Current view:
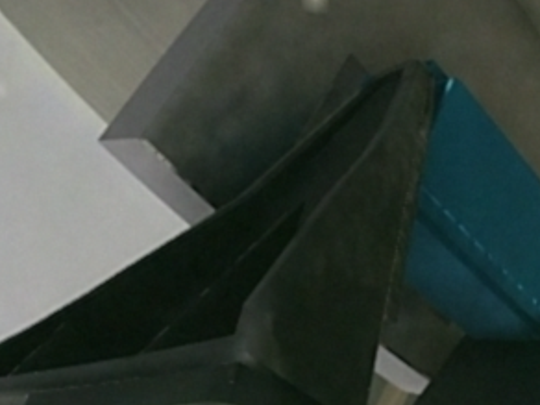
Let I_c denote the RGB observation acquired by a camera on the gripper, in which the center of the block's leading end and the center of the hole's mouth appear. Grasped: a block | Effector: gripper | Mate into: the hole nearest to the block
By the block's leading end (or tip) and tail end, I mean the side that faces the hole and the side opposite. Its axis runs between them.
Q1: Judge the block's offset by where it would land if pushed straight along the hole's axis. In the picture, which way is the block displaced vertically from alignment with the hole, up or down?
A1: Down

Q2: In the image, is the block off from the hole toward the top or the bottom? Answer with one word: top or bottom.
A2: bottom

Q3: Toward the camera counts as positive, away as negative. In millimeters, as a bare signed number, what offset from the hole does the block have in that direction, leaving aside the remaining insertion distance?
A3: 3

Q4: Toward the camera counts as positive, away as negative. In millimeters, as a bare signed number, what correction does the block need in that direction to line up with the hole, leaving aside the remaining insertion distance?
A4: -3

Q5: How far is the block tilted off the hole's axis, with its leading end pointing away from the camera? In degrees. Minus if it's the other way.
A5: -2

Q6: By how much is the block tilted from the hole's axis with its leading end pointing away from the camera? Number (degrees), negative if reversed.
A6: -2
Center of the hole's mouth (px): (401, 199)
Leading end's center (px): (423, 218)
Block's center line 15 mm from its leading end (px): (476, 212)
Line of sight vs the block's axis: 51°
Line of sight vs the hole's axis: 47°
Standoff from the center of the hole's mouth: 10 mm
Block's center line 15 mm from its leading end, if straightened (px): (475, 218)
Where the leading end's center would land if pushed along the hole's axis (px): (392, 217)
